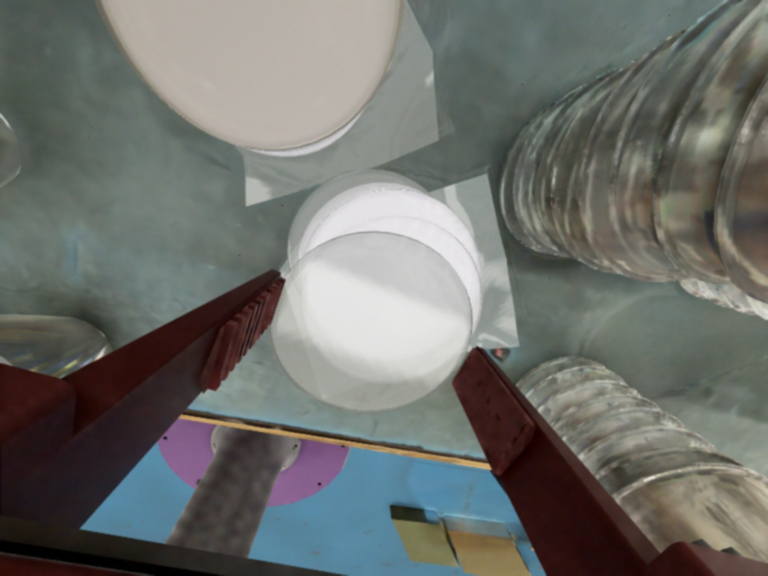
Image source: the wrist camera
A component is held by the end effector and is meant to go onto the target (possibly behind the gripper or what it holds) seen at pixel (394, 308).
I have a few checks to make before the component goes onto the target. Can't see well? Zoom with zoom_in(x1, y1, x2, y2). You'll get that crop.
zoom_in(160, 110, 550, 500)
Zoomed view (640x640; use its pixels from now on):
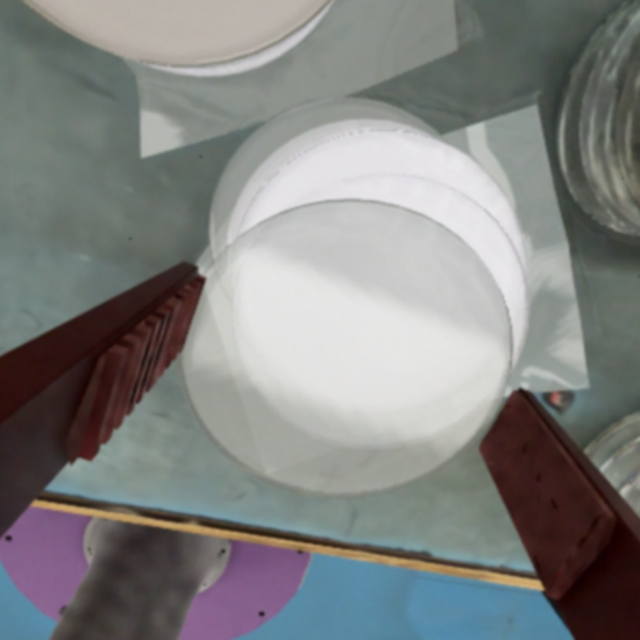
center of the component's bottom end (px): (349, 363)
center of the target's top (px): (384, 325)
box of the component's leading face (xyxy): [182, 198, 509, 492]
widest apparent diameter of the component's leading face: 330 px
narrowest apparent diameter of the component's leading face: 291 px
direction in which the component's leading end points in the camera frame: [-0.06, -0.31, 0.95]
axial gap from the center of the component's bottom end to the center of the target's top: 9.9 mm
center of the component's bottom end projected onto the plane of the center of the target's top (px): (348, 347)

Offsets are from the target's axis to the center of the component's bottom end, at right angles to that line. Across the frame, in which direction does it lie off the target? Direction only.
left

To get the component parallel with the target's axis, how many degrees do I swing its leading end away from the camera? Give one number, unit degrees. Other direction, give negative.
0

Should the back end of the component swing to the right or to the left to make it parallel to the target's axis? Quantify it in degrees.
right, 1°

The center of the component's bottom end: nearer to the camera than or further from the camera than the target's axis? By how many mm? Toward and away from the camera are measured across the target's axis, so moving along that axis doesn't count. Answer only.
further, 4.8 mm
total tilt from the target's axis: 1°
